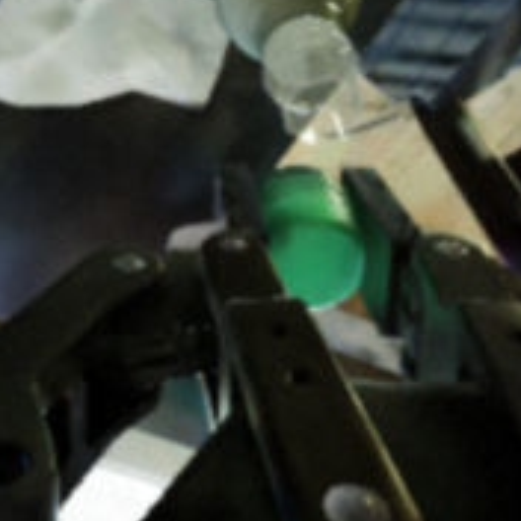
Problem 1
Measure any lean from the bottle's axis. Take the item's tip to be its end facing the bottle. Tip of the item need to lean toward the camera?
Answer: Yes
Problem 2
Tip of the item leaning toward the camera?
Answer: No
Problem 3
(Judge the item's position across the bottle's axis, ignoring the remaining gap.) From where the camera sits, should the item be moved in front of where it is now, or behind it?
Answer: in front
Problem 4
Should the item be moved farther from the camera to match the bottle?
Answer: No
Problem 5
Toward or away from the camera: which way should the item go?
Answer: Toward the camera
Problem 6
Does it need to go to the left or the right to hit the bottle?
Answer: right
